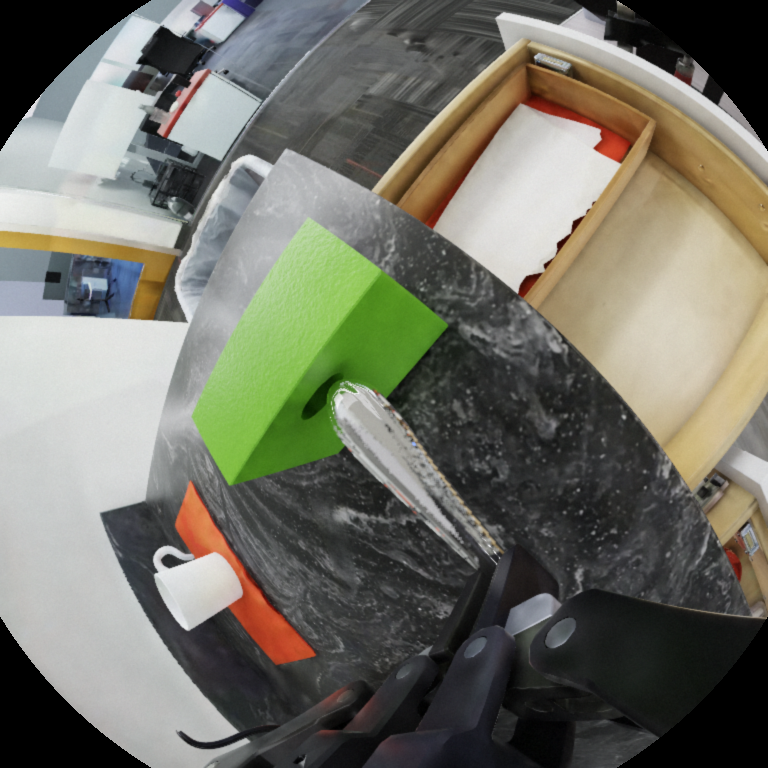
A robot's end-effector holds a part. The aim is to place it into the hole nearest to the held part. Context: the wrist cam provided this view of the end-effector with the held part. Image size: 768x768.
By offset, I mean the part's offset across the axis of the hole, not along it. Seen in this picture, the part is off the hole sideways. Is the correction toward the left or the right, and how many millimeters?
Toward the left, 5.8 mm
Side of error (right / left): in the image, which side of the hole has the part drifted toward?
Right
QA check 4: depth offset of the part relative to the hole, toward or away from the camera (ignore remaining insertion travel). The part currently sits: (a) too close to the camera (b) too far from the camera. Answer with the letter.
a
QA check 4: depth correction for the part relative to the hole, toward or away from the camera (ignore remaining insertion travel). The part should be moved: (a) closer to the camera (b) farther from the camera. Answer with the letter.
b
